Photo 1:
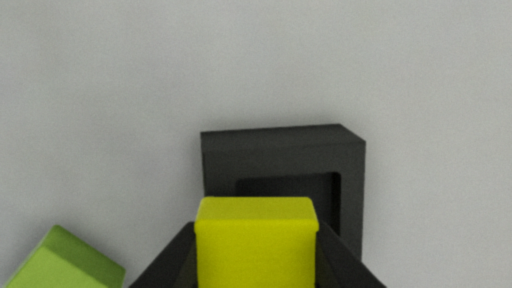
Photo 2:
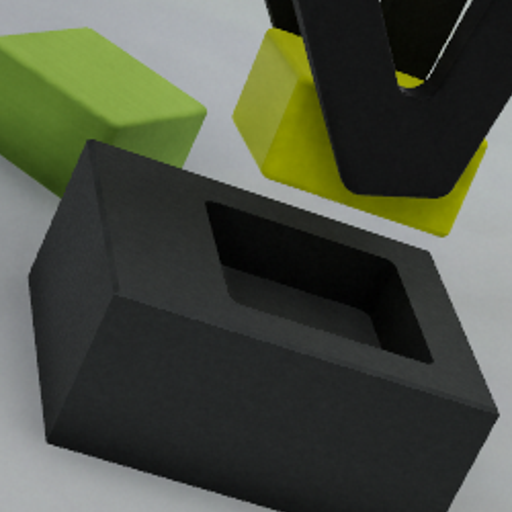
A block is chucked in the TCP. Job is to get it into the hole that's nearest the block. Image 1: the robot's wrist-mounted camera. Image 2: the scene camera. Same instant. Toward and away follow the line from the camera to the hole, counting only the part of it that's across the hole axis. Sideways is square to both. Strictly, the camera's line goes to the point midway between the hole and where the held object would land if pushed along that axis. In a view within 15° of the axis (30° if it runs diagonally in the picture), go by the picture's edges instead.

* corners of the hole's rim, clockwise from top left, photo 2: x=203, y=198, x=394, y=261, x=436, y=366, x=230, y=301
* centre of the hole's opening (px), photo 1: x=289, y=225
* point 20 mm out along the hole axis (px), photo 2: x=377, y=157
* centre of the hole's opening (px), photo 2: x=316, y=280
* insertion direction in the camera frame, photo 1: [-0.14, -0.26, 0.96]
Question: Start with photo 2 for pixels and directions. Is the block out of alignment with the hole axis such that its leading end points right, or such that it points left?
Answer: right
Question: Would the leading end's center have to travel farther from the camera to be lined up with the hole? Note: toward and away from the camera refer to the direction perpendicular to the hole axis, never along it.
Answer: no
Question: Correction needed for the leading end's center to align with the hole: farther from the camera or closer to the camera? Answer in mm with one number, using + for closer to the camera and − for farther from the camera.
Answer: 10.5
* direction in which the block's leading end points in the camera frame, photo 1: [0.00, -0.27, 0.96]
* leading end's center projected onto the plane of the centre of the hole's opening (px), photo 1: x=250, y=228
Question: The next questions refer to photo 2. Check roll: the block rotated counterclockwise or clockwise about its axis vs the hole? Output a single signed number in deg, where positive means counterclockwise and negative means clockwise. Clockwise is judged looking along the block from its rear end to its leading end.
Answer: -1.7
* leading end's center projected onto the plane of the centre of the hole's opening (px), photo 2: x=304, y=242
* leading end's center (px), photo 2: x=335, y=178
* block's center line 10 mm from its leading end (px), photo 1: x=256, y=266
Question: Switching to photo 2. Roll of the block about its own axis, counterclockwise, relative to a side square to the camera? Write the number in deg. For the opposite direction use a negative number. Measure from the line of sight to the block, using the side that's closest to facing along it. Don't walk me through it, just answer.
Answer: 17.4
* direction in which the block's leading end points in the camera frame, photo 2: [-0.37, 0.89, 0.26]
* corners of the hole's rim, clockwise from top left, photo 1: x=234, y=179, x=341, y=171, x=339, y=267, x=238, y=277
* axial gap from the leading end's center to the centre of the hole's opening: 10.8 mm
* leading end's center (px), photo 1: x=256, y=246
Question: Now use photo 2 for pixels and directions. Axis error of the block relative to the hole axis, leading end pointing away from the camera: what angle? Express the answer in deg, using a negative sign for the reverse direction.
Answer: -7.5
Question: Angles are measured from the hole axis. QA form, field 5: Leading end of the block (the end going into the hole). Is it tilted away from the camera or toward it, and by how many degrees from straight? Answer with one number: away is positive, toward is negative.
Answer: -7.5°
